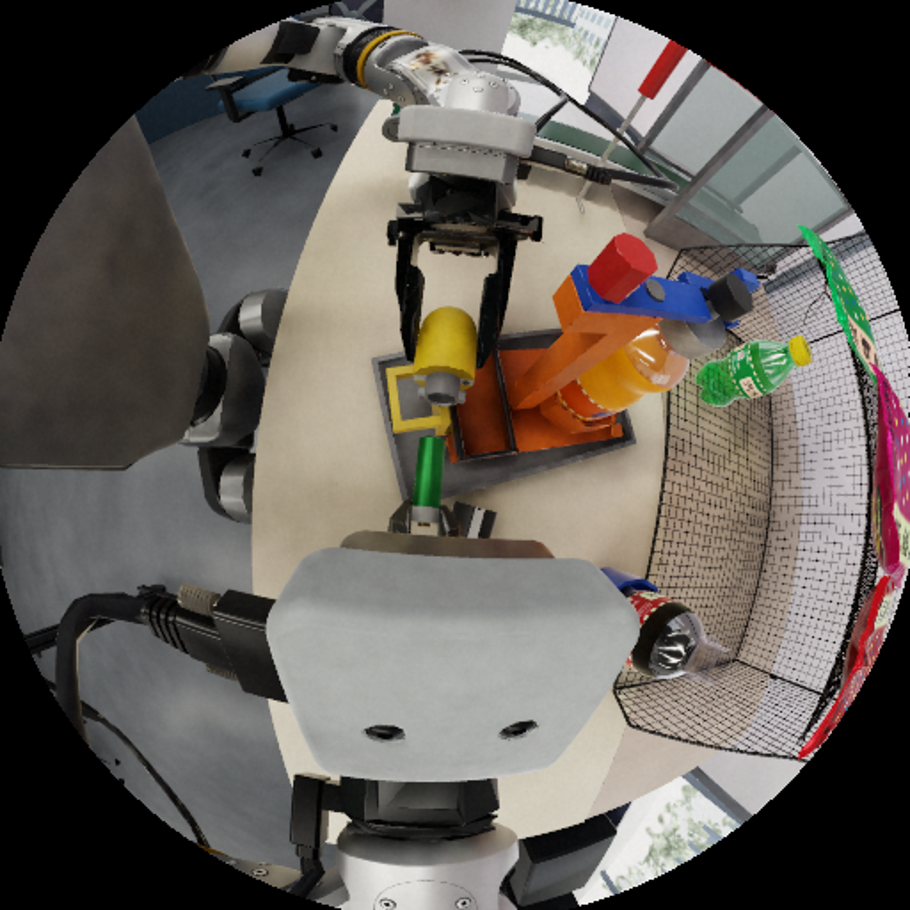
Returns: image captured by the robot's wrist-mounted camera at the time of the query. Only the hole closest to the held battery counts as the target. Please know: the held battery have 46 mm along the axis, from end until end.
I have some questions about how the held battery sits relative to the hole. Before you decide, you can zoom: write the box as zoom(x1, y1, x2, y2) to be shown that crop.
zoom(330, 360, 510, 540)
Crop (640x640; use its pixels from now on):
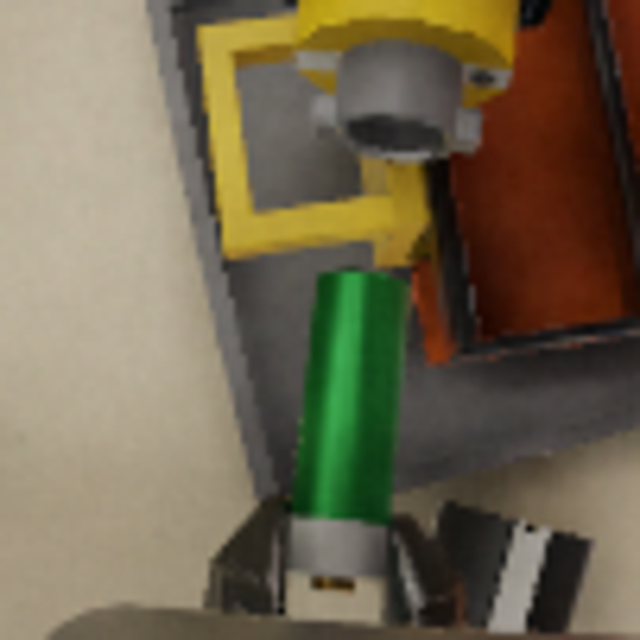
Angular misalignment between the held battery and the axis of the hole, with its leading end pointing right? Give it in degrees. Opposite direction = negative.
0
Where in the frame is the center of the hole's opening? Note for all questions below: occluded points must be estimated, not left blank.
(394, 139)
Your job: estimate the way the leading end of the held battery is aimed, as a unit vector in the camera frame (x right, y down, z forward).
[0.09, -0.97, 0.21]
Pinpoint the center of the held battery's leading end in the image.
(363, 280)
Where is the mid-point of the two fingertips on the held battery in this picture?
(338, 520)
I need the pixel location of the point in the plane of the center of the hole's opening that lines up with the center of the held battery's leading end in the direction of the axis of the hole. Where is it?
(378, 142)
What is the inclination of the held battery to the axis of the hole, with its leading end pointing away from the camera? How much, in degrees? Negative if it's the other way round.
0
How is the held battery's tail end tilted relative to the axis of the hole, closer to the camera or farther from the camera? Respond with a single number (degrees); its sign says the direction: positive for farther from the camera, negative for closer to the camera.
0
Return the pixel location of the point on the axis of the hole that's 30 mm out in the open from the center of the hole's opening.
(374, 330)
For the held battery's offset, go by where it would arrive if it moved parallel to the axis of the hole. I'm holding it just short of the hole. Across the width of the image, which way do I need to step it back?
To the right.
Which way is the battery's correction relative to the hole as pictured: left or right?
Right
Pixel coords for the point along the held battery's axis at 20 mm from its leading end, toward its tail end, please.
(349, 413)
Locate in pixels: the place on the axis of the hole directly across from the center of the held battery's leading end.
(379, 279)
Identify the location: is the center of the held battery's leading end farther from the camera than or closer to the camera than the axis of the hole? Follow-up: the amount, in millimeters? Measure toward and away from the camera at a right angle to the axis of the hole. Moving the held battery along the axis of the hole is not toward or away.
Hard to tell from this view: probably between 8.0 mm closer and 4.0 mm farther. I'd look again from closer, or from another side.
